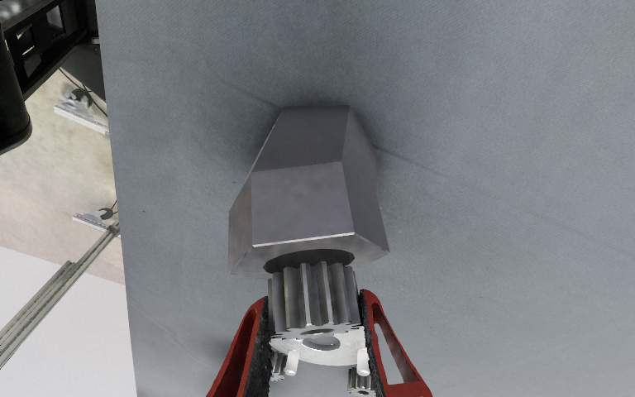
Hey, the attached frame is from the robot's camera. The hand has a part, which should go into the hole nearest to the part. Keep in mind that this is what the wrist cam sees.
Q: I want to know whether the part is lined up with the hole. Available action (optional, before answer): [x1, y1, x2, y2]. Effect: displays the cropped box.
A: [230, 220, 400, 390]
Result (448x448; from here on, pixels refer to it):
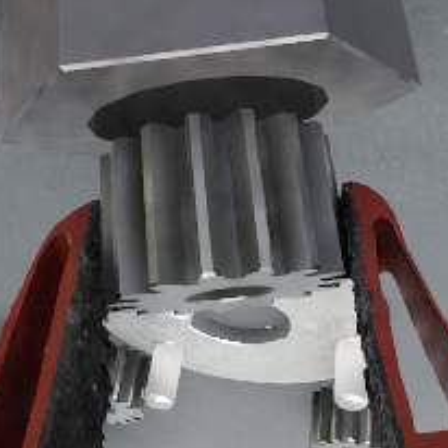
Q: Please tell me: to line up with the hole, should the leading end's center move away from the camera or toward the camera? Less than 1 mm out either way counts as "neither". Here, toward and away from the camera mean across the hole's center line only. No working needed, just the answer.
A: Toward
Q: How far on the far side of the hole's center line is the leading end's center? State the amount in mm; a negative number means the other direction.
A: 6.8
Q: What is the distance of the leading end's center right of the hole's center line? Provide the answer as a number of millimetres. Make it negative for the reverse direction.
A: 0.3
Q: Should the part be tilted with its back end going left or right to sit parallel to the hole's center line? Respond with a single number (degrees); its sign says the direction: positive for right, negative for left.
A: 0
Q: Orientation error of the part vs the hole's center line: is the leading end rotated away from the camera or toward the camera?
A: Away
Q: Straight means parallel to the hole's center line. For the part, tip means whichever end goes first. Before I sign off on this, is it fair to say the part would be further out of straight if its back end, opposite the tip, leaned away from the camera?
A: No
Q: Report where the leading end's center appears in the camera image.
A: [214, 149]
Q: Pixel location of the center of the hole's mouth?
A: [209, 115]
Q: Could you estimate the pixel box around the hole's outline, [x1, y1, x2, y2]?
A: [89, 75, 327, 147]
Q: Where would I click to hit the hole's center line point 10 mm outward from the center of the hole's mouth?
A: [215, 171]
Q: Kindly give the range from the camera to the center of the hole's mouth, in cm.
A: 15.1 cm
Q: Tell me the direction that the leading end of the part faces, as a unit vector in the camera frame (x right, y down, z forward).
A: [-0.11, -0.85, 0.52]
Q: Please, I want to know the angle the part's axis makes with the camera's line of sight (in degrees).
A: 73°
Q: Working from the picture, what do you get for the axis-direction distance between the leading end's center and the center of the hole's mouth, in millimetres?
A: 4.5 mm
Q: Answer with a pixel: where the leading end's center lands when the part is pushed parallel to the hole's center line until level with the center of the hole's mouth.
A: [212, 125]
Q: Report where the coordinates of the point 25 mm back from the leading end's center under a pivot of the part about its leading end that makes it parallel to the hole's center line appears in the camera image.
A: [230, 293]
